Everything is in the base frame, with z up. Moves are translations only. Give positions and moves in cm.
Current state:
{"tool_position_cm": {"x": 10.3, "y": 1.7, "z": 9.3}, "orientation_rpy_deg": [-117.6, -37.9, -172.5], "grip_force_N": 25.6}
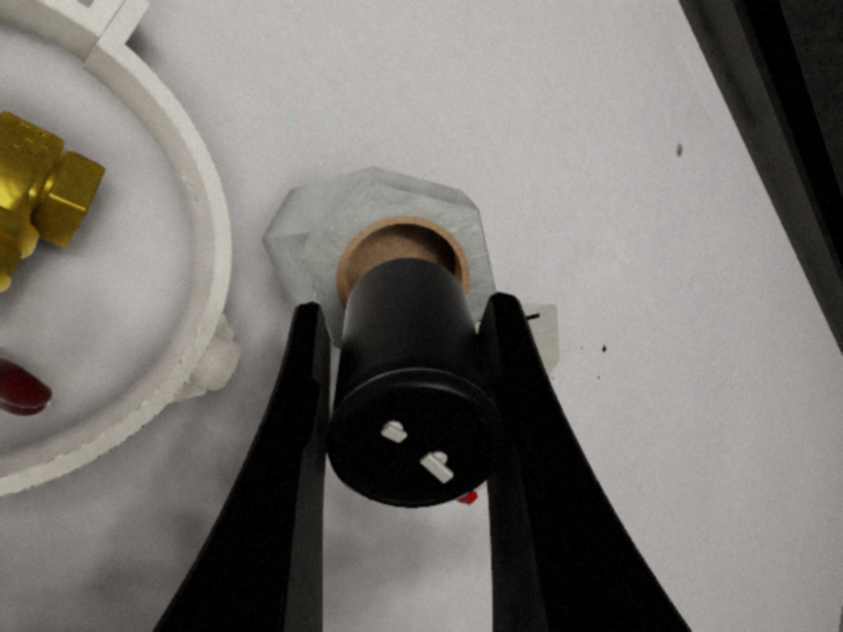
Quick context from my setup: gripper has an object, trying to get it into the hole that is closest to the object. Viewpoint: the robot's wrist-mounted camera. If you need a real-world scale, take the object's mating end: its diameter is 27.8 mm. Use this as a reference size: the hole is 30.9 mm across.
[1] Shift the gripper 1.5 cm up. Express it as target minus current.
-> {"x": 0.0, "y": 0.0, "z": 1.5}
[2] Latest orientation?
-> [-117.6, -37.9, -172.5]
